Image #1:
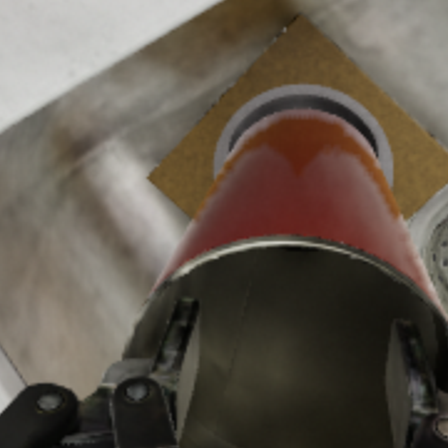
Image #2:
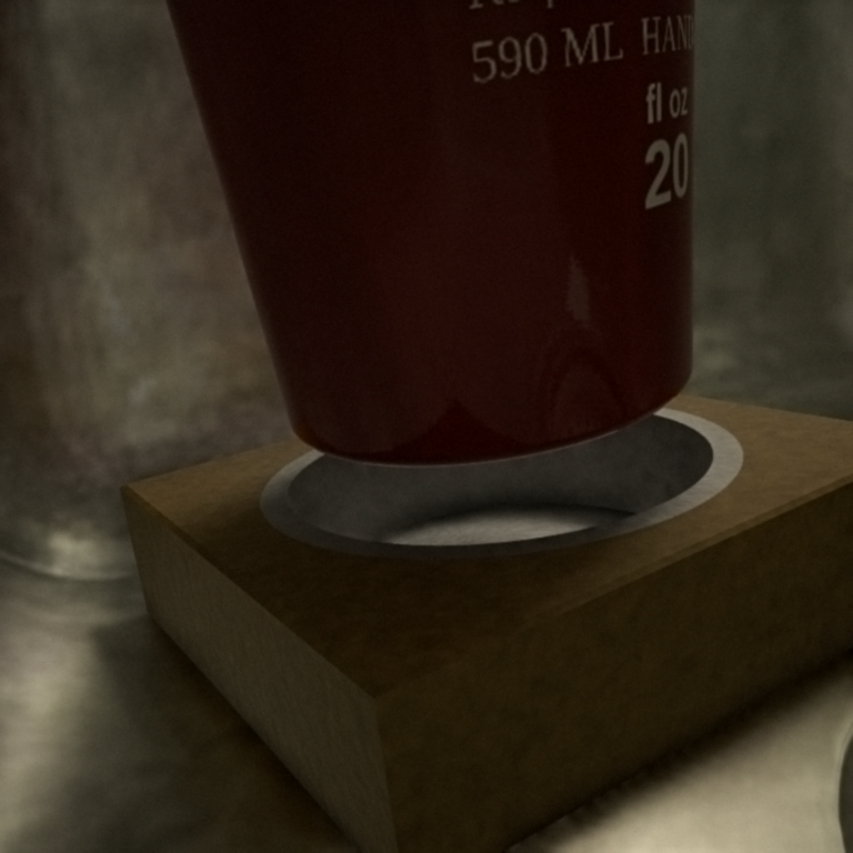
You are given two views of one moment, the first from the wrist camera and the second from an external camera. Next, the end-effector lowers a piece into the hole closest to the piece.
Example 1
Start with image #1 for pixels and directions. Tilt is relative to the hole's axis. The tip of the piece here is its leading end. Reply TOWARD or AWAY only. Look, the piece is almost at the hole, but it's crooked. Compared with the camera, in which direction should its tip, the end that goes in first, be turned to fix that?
AWAY

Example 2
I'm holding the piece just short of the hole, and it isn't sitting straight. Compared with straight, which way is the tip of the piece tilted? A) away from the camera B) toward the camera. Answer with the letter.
B

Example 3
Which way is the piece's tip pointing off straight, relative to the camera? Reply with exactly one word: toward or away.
toward
